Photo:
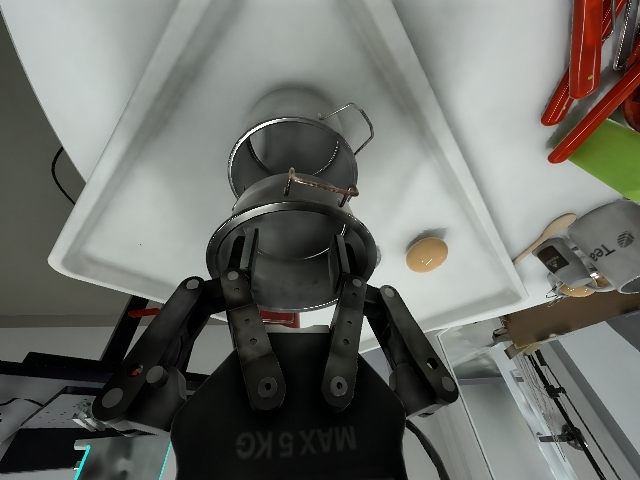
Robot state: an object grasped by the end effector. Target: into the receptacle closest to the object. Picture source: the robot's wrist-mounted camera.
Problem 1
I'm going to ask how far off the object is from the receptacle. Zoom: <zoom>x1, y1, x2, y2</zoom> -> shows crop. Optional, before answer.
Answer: <zoom>160, 40, 460, 340</zoom>
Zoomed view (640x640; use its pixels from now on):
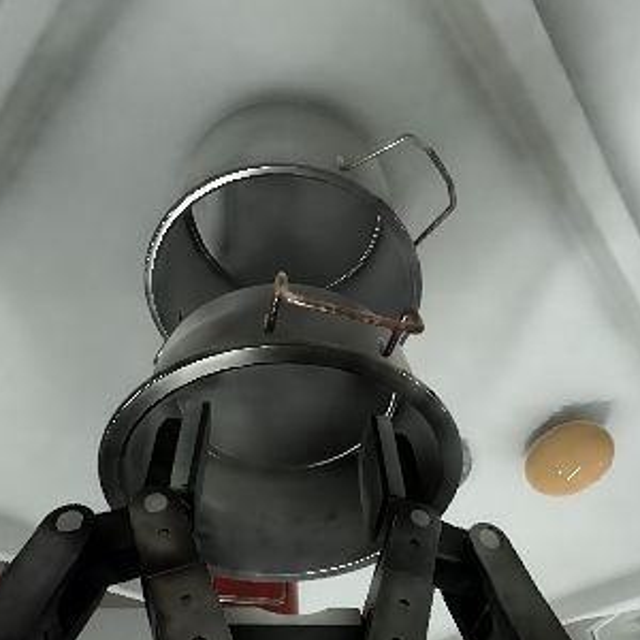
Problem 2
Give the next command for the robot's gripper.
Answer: Swing the object's tail end 5.1° away from the camera, pivoting on its leading end. Shift the object 18.2 mm toward the camera. Then slide it straight in.
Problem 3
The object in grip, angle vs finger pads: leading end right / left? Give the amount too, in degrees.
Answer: 0.1° left
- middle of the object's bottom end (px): (286, 391)
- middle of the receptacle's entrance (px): (287, 305)
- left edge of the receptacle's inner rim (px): (156, 303)
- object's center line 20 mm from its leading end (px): (286, 430)
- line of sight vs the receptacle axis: 35.4°
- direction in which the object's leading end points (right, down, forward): [-0.08, -0.69, 0.72]
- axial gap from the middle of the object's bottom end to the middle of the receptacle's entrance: 24.4 mm
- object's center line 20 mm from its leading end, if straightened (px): (286, 434)
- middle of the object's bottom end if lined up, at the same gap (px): (287, 350)
